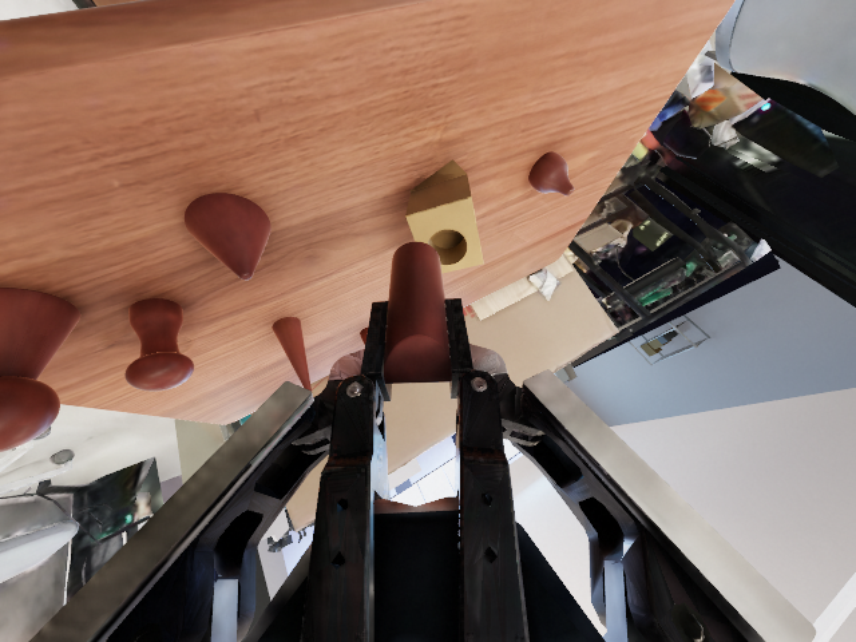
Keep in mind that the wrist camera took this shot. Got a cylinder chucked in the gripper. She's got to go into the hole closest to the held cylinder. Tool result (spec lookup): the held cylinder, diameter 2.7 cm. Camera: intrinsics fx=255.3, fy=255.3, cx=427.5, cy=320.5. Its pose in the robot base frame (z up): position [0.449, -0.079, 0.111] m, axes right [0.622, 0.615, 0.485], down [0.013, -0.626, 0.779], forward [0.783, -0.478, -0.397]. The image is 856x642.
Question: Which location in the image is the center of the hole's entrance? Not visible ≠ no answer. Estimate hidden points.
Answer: (447, 248)

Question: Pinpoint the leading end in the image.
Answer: (416, 263)

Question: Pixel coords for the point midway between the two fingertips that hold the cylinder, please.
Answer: (418, 314)

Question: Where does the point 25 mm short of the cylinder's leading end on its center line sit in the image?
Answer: (416, 292)

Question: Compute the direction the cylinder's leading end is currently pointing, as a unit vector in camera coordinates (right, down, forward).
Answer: [-0.04, -0.73, 0.68]

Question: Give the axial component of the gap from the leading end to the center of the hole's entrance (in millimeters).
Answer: 38.4

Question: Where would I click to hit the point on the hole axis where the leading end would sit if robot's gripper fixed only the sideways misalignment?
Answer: (447, 282)

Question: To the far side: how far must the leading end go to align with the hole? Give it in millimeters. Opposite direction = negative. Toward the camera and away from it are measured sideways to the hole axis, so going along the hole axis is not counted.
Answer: +12.4

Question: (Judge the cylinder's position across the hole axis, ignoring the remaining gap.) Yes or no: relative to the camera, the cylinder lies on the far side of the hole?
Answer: No

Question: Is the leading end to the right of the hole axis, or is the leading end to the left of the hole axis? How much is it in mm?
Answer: 18.7 mm left

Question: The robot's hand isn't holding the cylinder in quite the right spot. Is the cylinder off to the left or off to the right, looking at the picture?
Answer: It's off to the left.

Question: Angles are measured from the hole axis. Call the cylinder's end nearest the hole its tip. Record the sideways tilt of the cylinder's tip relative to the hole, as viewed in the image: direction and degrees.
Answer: Left, 4.9°

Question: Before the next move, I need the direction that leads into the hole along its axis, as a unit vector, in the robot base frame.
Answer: [0.56, 0.15, -0.82]

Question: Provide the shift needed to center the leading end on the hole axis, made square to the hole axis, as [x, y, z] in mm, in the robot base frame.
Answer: [18.5, 1.0, 12.8]
